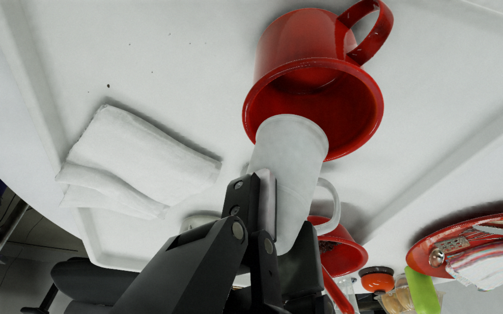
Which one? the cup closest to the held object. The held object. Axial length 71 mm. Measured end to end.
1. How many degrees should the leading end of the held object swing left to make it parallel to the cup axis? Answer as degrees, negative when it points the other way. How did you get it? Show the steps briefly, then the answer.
Leading end at [291, 142]
30 mm back along its center line: [280, 178]
If it were straight, that would be at [293, 181]
The difference has a component of 11.9 px left
At about 1.8 px/mm, that's 11.9 / 1.8 = 6.6 mm
Its back end leans asin(6.6 / 30) = 13° that way, so its leading end points right
So: 13
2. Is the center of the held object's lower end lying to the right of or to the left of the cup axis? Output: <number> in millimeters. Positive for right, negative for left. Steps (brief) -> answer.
Leading end at [291, 142], cup at [310, 122]
Gap along the axis ≈ 18.6 mm
Pushed straight in, it lands at [290, 122]
Its miss has a component of 19.6 px left
Scale that way ≈ 1.53 px/mm
Offset = 19.6 / 1.53 = 12.8 mm
So: -12.8
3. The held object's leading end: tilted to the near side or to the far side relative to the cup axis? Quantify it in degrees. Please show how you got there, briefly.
Leading end at [291, 142]
30 mm back along its center line: [280, 178]
If it were straight, that would be at [293, 181]
The difference has a component of 2.4 px to the near side
At about 1.05 px/mm, that's 2.4 / 1.05 = 2.3 mm
Its back end leans asin(2.3 / 30) = 4° that way, so its leading end points to the far side
So: far side, 4 degrees
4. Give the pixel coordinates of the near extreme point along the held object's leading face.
[289, 113]
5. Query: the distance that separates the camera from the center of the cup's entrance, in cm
20.2 cm
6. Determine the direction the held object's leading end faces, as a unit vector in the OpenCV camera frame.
[0.29, -0.71, 0.64]
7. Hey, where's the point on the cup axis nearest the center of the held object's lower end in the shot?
[312, 142]
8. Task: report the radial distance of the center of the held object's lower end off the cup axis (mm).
12.9 mm
